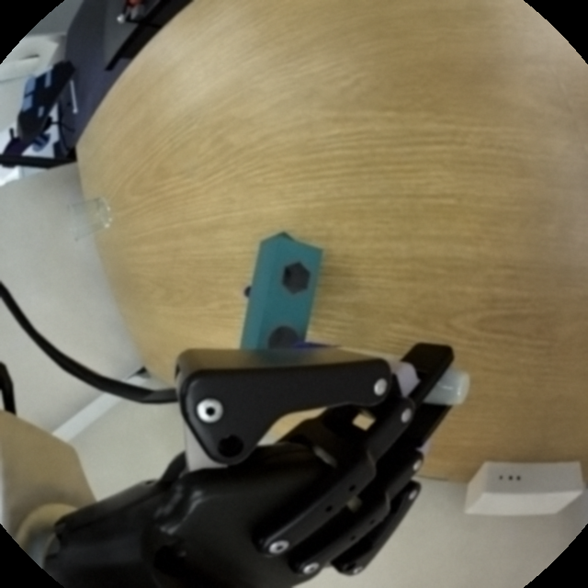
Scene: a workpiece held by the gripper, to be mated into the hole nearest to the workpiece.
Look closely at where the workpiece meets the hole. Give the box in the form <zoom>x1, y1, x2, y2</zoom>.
<zoom>250, 310, 350, 410</zoom>
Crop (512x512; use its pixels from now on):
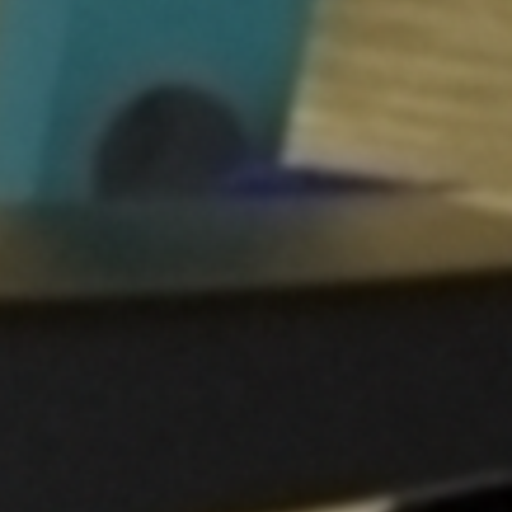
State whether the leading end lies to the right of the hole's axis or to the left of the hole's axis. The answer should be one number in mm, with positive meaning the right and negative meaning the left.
12
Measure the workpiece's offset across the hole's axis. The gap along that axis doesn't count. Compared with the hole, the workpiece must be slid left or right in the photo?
Left
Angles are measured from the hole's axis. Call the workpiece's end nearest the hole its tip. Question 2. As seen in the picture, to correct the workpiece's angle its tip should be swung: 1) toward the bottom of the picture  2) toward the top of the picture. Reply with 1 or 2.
2
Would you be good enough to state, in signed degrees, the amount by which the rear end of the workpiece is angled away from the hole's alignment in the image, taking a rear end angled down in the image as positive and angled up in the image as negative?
-6°
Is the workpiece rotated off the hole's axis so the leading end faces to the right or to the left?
left
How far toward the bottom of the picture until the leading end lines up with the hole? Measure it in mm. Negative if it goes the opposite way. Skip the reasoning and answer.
-9
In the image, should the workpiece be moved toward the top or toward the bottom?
Top
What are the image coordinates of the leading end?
(247, 214)
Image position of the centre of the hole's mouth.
(171, 166)
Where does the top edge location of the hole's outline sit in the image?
(171, 83)
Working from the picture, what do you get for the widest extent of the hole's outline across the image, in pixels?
169
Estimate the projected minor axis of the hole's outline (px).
149
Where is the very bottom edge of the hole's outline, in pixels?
(172, 246)
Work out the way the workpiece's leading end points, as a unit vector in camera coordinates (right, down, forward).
[-0.54, 0.04, 0.84]
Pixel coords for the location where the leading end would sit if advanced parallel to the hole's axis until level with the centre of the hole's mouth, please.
(242, 211)
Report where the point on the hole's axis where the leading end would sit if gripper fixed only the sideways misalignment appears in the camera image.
(176, 169)
